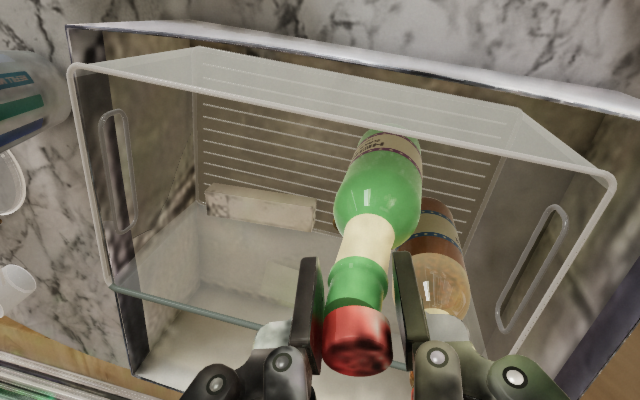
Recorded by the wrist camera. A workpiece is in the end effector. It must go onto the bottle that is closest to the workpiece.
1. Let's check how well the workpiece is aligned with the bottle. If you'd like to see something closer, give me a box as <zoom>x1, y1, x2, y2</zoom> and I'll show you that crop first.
<zoom>290, 260, 400, 370</zoom>
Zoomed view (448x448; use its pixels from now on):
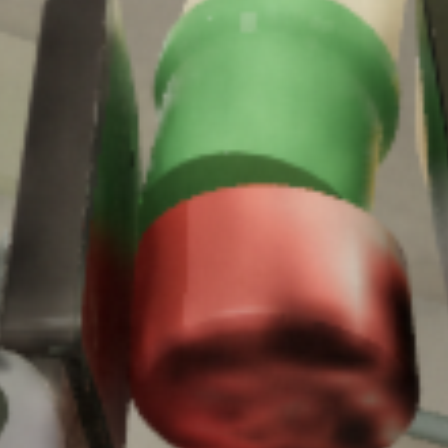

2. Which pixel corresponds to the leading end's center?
x=270, y=269

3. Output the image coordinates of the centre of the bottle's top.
x=249, y=241

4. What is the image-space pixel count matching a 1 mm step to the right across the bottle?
11.0

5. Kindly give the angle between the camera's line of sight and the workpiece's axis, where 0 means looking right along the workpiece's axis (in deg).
55.6

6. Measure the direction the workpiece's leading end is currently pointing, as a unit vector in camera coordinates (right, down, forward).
[0.09, -0.60, 0.80]

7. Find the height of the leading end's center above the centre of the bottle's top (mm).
2.6

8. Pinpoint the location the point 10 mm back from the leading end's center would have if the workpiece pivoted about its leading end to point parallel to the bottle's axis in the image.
x=257, y=359

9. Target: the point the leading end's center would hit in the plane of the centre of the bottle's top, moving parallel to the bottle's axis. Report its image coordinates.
x=273, y=248

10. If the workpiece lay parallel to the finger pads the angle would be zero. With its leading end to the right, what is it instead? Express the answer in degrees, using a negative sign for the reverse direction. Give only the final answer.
2.0

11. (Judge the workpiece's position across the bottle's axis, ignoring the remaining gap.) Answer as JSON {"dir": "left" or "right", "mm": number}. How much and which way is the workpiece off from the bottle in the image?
{"dir": "right", "mm": 2.2}

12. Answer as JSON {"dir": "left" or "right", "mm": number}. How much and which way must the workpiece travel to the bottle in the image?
{"dir": "left", "mm": 2.2}

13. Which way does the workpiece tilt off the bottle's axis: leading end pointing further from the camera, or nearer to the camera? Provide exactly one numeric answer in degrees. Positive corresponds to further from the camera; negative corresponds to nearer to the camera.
-8.5

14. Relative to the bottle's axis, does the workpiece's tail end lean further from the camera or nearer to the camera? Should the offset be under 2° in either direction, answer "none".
further
